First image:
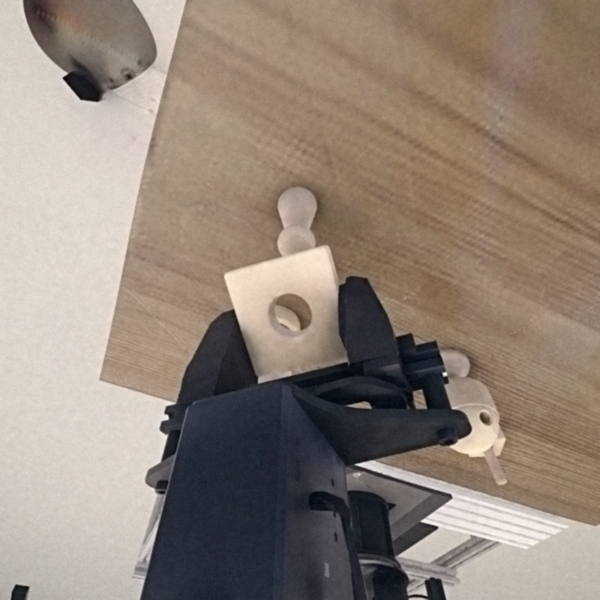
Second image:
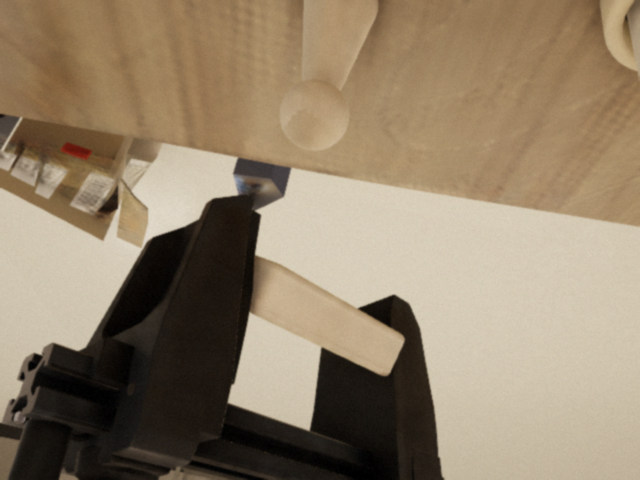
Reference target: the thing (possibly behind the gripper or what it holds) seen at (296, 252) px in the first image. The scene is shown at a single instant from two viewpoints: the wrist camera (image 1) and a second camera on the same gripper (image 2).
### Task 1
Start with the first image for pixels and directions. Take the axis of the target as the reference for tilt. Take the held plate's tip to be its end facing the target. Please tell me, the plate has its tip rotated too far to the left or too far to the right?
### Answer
Too far to the right.
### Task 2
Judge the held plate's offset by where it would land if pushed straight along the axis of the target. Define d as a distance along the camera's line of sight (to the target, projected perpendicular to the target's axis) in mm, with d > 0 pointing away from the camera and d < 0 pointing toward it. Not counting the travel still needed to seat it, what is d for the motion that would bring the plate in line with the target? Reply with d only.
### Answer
-3.4
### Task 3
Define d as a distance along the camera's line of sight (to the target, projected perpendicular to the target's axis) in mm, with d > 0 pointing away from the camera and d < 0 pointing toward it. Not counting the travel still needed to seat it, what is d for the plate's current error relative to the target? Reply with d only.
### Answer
3.4
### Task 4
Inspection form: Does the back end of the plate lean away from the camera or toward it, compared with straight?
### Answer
The back end leans 23.5° toward the camera.
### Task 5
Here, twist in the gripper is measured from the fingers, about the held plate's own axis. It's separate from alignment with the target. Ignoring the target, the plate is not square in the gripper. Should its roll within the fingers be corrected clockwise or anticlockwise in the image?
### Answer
Anticlockwise
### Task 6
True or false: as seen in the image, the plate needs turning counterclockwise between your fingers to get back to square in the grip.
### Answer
True
